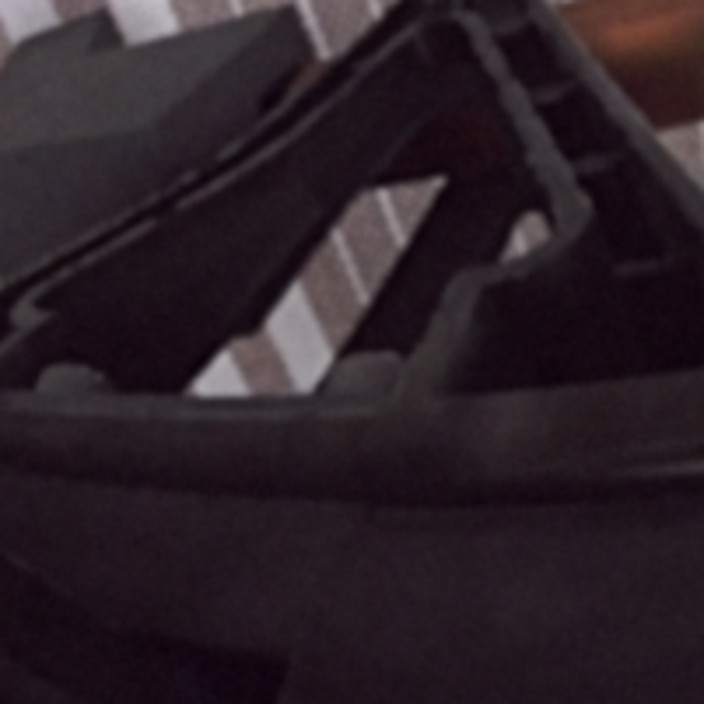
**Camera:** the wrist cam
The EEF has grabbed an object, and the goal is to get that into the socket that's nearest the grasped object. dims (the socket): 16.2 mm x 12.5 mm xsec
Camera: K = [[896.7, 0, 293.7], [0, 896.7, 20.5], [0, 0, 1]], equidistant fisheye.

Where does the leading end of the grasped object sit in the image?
(311, 131)

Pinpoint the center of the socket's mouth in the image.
(302, 133)

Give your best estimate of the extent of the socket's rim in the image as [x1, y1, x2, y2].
[254, 57, 343, 212]

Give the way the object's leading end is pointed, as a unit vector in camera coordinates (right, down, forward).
[-0.81, 0.22, 0.54]

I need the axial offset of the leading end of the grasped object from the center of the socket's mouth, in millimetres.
2.6 mm

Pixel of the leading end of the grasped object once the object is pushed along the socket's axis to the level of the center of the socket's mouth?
(294, 134)

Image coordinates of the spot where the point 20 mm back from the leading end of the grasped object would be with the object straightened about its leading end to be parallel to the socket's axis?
(454, 106)

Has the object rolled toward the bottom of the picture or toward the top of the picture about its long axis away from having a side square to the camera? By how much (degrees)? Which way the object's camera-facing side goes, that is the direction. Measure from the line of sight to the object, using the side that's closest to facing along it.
down, 35°

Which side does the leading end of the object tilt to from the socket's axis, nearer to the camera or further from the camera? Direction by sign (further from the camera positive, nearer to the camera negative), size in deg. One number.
0

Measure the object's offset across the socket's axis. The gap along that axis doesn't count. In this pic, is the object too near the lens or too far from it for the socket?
Too near

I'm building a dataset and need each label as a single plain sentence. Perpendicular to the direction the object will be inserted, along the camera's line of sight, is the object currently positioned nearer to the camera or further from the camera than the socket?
It is positioned nearer to the camera.
